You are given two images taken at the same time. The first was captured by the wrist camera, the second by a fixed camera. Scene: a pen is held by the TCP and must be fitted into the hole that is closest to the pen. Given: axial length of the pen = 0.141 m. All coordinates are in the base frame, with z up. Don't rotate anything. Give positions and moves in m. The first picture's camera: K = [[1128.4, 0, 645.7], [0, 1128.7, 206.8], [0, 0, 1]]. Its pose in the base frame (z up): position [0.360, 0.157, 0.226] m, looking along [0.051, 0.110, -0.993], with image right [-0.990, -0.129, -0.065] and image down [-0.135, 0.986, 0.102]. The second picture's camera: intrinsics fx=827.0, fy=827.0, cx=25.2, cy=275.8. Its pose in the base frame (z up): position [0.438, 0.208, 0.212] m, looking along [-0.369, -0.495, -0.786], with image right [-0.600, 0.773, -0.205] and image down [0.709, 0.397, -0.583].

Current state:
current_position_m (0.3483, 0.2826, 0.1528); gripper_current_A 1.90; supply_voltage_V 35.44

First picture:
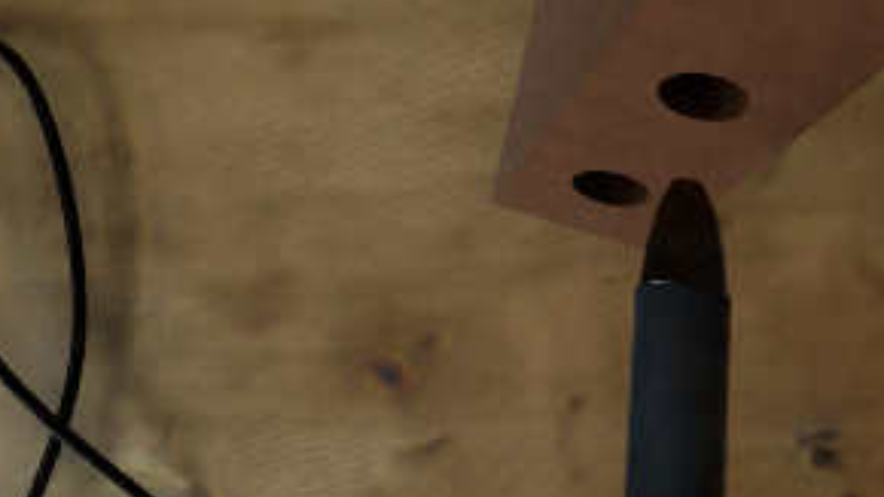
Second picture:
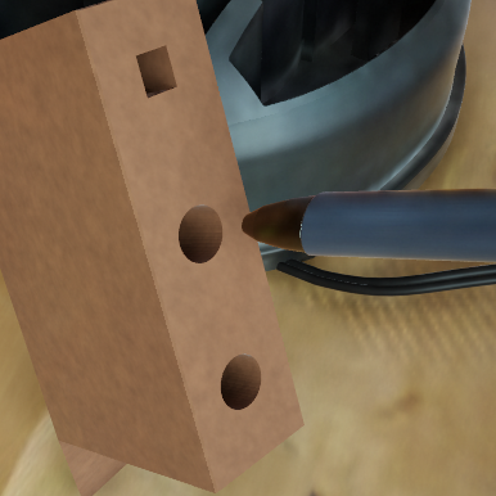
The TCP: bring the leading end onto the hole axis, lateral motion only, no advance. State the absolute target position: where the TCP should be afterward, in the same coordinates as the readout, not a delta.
(0.3478, 0.2839, 0.1507)
